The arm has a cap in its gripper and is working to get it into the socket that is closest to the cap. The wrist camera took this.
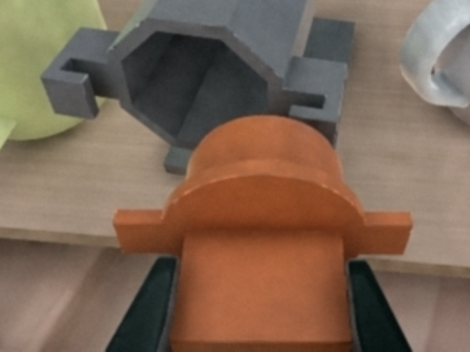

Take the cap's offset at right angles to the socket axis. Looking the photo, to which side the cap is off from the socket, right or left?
Right

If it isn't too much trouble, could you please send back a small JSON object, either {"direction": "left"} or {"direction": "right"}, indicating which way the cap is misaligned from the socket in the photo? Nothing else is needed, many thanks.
{"direction": "right"}

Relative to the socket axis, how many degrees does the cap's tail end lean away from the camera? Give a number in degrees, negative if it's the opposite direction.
-4

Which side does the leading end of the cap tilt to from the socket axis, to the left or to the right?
Left

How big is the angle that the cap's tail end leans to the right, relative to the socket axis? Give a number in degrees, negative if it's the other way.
+11
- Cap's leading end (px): (265, 164)
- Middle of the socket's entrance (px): (196, 94)
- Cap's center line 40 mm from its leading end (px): (261, 320)
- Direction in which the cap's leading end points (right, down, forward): [0.00, -0.68, 0.74]
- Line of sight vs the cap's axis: 50°
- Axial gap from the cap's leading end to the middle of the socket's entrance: 14.8 mm
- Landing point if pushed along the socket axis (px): (277, 123)
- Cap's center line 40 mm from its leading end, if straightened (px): (222, 317)
